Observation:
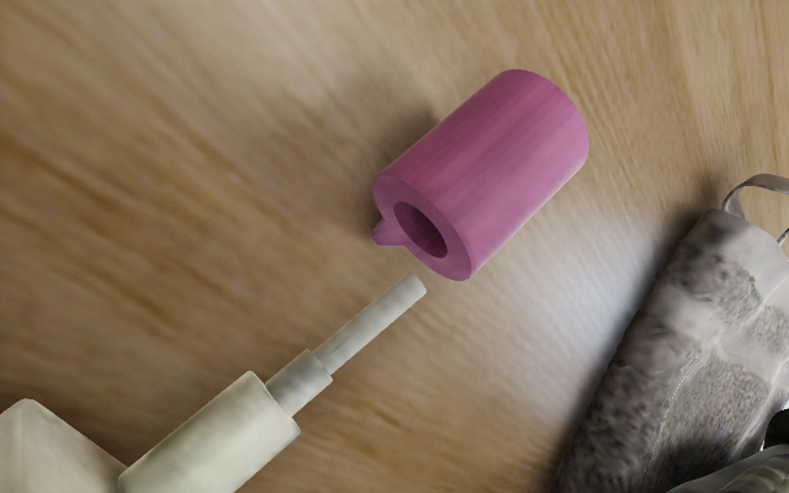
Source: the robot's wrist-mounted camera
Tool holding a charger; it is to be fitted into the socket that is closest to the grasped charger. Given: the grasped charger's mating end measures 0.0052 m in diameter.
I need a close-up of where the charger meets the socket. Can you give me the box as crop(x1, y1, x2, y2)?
crop(190, 80, 520, 410)
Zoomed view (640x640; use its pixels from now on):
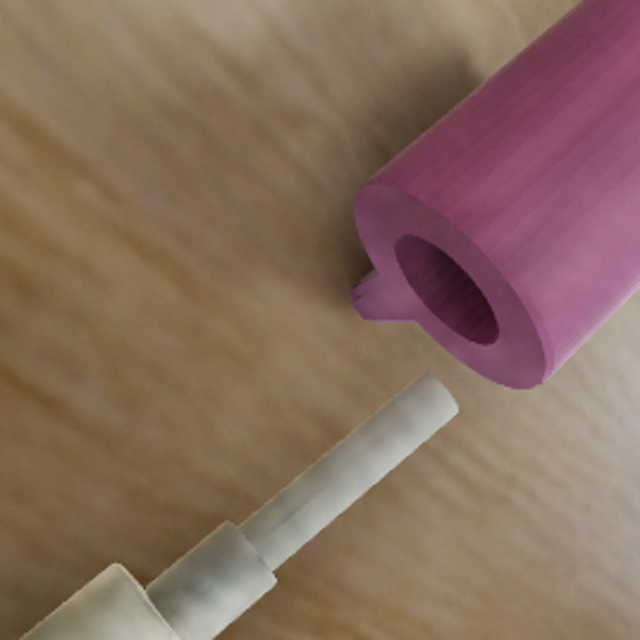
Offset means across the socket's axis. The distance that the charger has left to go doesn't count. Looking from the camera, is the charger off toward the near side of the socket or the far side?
Near side
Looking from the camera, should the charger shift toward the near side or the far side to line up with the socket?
Far side
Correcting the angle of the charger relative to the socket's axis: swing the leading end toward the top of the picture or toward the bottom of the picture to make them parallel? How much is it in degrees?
up, 4°
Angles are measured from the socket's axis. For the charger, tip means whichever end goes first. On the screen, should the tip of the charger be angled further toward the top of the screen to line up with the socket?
Yes
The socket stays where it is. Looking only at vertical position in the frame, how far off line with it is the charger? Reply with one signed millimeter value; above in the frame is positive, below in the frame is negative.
-5.0 mm
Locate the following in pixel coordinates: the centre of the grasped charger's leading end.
(440, 392)
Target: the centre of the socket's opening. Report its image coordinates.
(445, 290)
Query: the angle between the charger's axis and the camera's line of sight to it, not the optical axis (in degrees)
74°
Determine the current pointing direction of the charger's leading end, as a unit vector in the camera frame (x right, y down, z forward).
[0.75, -0.60, 0.29]
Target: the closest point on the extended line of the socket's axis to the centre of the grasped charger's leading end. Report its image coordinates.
(388, 342)
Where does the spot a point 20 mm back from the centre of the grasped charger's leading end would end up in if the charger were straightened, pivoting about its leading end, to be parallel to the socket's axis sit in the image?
(223, 600)
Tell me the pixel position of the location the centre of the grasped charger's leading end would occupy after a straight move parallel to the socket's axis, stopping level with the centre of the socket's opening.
(496, 338)
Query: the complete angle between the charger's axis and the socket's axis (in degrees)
4°
